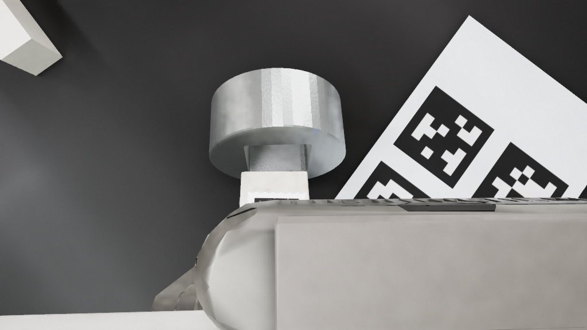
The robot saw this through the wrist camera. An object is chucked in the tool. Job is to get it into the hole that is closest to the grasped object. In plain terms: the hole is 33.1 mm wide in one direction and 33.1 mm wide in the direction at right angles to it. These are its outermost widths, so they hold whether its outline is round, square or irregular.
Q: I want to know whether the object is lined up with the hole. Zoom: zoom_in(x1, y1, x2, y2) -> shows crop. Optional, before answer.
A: zoom_in(210, 100, 340, 230)
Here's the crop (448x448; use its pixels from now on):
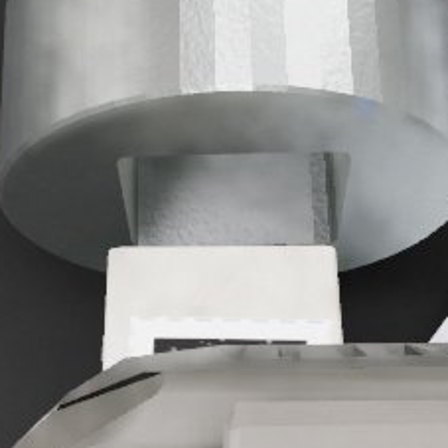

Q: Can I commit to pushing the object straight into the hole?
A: Not yet. Tilt the object's back end 14 degrees farther from the camera, pivoting on its leading end. Move the object 2 mm right and 6 mm farther from the camera. Then guide it straight in.

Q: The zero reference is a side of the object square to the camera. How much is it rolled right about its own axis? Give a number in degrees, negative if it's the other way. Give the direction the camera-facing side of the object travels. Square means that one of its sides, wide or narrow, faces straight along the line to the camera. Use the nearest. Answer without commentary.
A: +1
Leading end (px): (222, 306)
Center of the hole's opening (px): (235, 203)
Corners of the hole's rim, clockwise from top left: (115, 156), (352, 151), (337, 243), (133, 248)
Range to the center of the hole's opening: 20.3 cm
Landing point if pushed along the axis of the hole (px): (219, 185)
